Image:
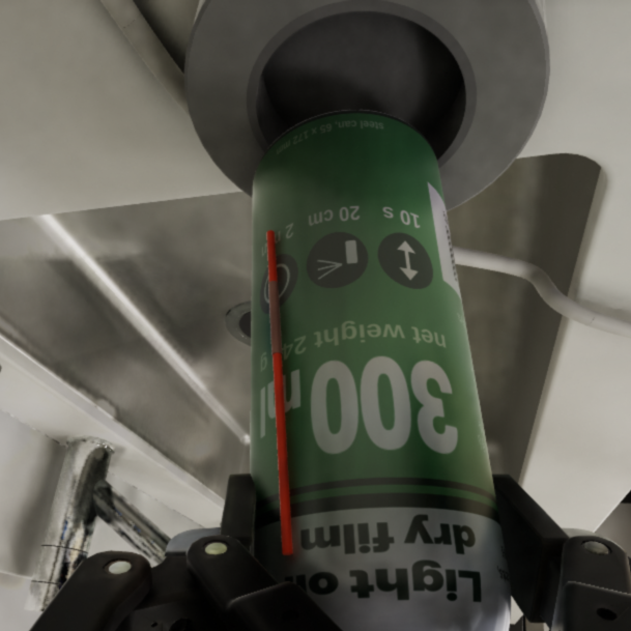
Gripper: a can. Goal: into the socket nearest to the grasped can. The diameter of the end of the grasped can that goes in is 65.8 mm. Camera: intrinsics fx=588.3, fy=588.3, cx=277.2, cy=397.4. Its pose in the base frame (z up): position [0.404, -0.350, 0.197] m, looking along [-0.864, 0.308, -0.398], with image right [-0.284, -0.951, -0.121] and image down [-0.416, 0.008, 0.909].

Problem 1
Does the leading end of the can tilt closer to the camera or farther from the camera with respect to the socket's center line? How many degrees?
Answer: 1.5 degrees farther
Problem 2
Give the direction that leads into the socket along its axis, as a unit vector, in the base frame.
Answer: [0.00, 0.00, -1.00]
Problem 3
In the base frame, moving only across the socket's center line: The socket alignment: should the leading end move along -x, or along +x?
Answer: +x
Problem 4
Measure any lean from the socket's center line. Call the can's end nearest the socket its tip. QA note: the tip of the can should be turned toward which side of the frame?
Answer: Right
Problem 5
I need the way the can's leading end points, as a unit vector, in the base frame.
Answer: [0.01, 0.14, -0.99]
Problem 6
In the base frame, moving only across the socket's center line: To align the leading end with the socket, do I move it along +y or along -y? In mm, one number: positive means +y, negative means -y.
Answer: -8.8
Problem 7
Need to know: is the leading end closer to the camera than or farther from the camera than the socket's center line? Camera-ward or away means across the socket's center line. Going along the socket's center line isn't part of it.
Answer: Farther
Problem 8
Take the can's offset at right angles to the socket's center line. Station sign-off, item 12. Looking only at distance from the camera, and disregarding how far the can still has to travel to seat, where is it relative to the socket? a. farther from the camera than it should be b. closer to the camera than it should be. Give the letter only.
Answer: a
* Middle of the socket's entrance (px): (357, 114)
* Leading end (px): (343, 184)
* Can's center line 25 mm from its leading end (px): (348, 238)
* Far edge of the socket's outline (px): (350, 189)
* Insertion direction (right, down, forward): [0.12, -0.91, 0.40]
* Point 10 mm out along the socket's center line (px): (355, 137)
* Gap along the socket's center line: 5.2 mm
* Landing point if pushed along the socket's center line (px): (344, 173)
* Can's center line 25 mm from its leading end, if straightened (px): (338, 239)
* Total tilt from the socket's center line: 7.9 degrees
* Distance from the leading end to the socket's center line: 25.6 mm
